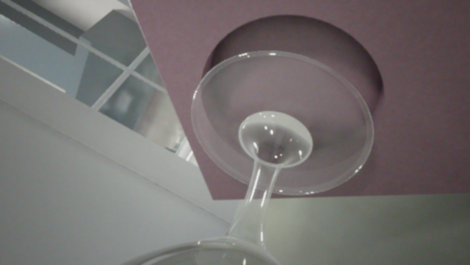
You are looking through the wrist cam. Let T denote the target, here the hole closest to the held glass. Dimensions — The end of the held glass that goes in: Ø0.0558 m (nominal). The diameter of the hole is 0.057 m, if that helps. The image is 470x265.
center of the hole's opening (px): (287, 103)
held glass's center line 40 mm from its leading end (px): (246, 237)
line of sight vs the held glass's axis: 41.8 degrees

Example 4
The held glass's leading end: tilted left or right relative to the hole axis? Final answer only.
right

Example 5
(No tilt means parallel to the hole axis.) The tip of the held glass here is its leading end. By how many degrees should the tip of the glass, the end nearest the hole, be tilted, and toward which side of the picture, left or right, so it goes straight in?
1.7° to the left
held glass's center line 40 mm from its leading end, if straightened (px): (252, 231)
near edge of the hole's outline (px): (309, 16)
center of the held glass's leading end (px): (278, 129)

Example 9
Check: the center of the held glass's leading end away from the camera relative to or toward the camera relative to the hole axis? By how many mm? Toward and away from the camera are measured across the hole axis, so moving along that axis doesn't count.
away, 5.7 mm

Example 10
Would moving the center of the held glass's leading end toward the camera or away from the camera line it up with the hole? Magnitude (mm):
toward, 5.7 mm
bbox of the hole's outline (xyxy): [200, 15, 384, 171]
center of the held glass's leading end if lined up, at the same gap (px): (284, 115)

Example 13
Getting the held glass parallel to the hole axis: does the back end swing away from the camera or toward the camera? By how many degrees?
toward, 4.1 degrees

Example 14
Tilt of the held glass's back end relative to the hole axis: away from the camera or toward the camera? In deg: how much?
away, 4.1 degrees
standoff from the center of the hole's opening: 7.0 mm
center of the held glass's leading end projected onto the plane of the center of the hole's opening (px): (281, 116)

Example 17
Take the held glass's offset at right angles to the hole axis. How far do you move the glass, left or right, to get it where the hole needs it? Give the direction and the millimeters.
1.0 mm right

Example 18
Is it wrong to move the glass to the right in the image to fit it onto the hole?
No
